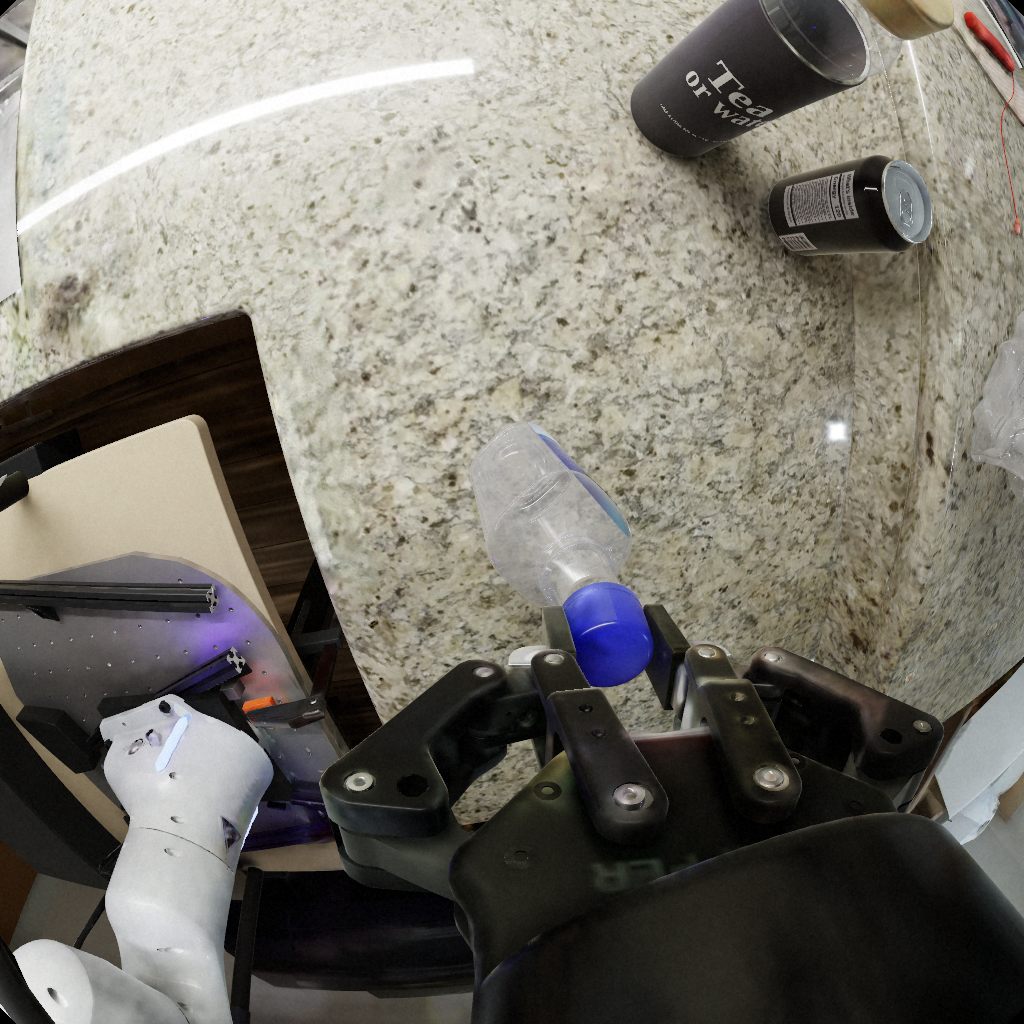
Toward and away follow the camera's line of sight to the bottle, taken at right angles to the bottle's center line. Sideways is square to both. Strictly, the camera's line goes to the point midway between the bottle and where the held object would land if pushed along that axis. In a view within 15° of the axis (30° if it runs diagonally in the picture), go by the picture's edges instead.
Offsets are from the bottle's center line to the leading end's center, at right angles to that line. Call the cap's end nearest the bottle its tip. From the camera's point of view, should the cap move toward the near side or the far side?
Toward the far side.

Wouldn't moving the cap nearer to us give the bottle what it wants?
No

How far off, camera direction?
1.7 mm too close to the camera.

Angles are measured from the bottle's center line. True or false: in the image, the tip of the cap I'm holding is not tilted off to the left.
True
